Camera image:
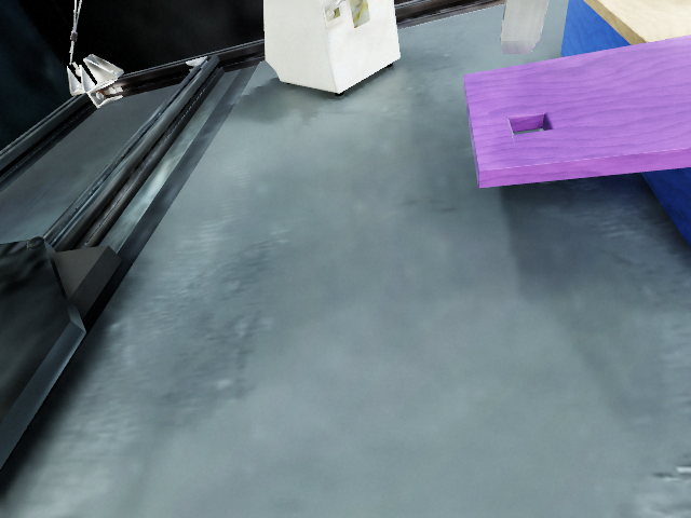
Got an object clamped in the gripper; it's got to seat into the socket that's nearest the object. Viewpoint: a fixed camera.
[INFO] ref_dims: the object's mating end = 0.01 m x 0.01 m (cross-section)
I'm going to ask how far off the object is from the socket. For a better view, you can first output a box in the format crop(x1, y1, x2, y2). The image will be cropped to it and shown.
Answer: crop(380, 0, 600, 220)
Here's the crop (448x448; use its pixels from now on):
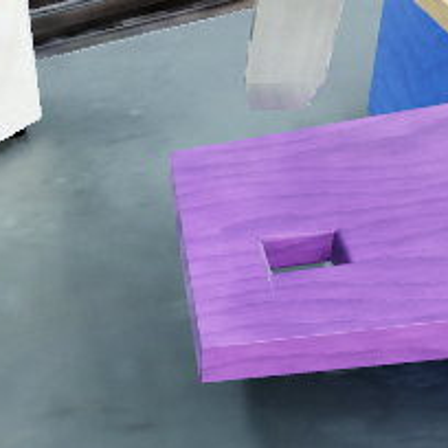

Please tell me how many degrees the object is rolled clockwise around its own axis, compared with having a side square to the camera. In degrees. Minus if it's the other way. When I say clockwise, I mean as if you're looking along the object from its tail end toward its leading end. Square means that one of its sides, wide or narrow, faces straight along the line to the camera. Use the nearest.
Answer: -4

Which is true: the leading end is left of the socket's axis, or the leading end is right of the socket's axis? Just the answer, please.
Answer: left

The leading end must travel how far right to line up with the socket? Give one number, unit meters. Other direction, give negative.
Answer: +0.006

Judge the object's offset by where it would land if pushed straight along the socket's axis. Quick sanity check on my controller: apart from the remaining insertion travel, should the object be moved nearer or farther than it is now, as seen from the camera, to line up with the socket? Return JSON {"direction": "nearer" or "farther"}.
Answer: {"direction": "farther"}

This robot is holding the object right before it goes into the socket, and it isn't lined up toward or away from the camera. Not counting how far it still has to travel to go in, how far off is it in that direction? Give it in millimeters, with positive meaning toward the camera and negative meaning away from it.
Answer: +3 mm

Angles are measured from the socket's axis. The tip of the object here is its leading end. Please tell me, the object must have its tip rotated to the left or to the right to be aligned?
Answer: To the right.

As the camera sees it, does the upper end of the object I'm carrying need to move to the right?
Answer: No

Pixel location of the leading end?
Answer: (277, 102)

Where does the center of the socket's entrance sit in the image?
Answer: (304, 249)

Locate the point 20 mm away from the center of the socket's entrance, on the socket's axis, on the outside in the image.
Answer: (318, 119)

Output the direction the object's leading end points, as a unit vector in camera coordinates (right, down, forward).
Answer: [0.10, 0.70, 0.71]

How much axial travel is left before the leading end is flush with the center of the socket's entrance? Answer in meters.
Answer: 0.024 m

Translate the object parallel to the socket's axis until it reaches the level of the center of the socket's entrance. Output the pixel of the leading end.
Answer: (265, 259)

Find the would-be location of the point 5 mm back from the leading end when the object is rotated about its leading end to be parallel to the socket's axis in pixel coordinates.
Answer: (280, 63)
